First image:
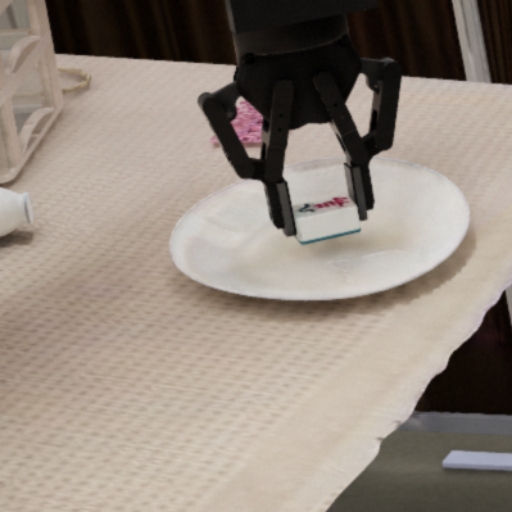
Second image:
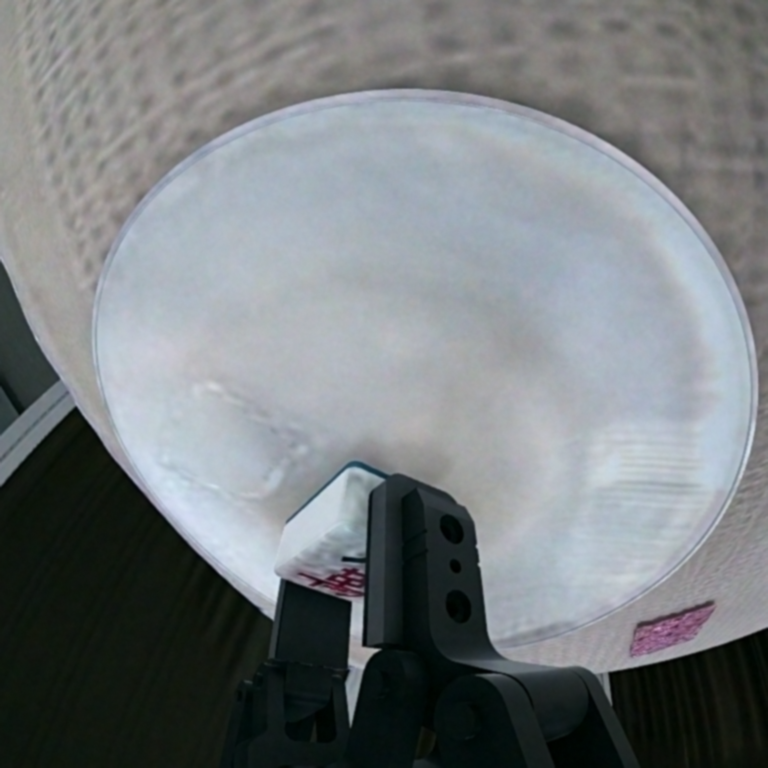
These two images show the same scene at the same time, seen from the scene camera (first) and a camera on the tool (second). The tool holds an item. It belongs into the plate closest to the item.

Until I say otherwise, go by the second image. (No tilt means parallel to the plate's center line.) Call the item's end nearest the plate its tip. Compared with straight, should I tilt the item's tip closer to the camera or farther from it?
Farther from the camera.

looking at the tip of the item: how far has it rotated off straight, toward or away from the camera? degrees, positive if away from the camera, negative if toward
-2°

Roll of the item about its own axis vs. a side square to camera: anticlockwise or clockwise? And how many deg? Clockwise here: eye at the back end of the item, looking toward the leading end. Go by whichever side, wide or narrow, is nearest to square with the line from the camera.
29 deg clockwise

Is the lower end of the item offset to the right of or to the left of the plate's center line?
left

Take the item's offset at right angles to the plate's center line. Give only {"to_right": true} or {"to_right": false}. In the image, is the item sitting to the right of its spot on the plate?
{"to_right": false}

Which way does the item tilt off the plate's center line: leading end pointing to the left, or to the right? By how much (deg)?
7 deg left

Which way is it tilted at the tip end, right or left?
left

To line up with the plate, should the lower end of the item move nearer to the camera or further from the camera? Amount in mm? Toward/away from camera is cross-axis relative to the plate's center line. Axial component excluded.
1.3 mm nearer

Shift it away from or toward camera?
Toward

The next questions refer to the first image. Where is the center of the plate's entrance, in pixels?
[324, 239]

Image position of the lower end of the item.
[326, 232]

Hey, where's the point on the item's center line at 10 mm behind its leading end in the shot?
[323, 218]

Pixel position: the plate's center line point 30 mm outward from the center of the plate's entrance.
[319, 198]

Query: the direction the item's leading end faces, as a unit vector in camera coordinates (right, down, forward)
[0.14, 0.93, 0.33]

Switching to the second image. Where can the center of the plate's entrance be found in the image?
[373, 499]

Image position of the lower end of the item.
[364, 515]

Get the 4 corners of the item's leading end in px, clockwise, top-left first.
[283, 521], [354, 454], [458, 504], [371, 556]

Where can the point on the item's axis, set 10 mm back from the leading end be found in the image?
[361, 545]

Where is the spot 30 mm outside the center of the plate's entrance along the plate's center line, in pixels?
[348, 592]

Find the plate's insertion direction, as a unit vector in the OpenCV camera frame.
[0.19, -0.57, 0.80]

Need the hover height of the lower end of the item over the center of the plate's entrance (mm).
5.3

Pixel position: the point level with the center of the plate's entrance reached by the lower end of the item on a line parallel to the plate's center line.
[368, 501]

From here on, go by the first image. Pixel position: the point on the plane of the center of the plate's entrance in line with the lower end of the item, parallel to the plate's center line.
[327, 239]
